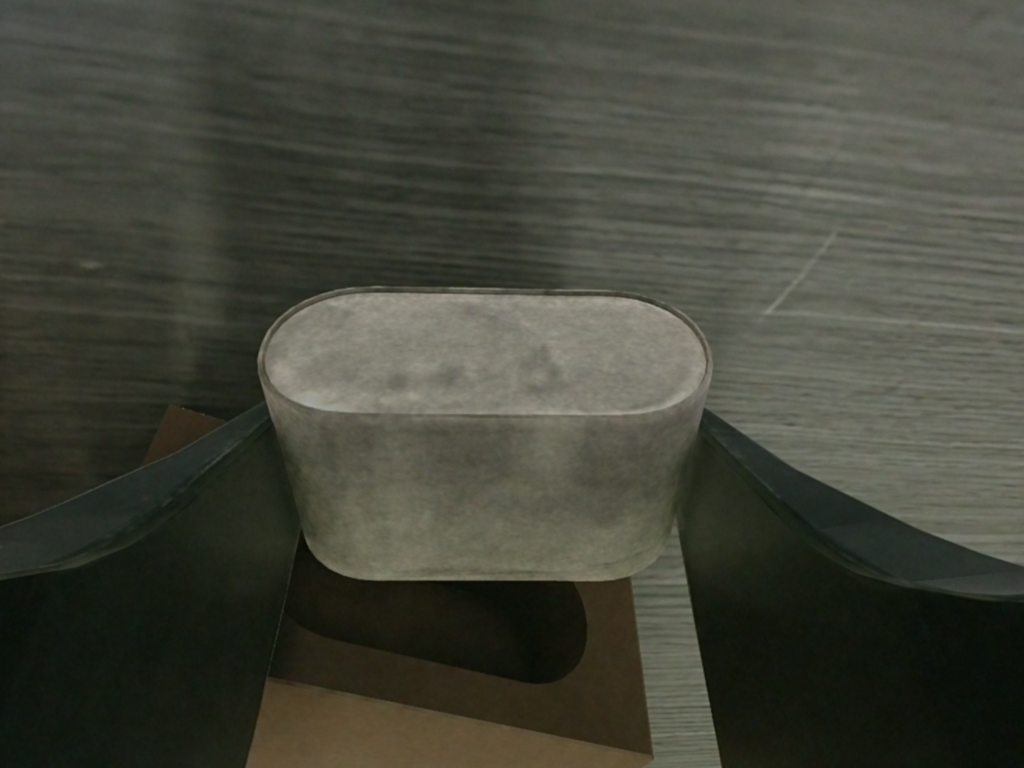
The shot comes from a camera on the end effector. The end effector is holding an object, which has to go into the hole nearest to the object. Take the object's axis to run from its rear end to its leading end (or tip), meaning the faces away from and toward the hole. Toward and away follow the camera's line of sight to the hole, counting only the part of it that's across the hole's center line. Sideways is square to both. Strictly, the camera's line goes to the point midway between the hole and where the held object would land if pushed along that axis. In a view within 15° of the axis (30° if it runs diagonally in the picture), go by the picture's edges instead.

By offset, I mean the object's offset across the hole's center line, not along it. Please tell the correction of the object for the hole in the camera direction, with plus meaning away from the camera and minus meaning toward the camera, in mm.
-0.7 mm
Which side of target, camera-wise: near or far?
Far.
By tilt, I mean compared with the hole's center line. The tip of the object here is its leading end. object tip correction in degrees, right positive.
-22
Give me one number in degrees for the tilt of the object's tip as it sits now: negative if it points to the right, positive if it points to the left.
-22°
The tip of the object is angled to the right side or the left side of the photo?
It is angled to the right side.
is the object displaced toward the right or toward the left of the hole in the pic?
toward the left
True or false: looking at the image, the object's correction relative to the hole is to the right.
True
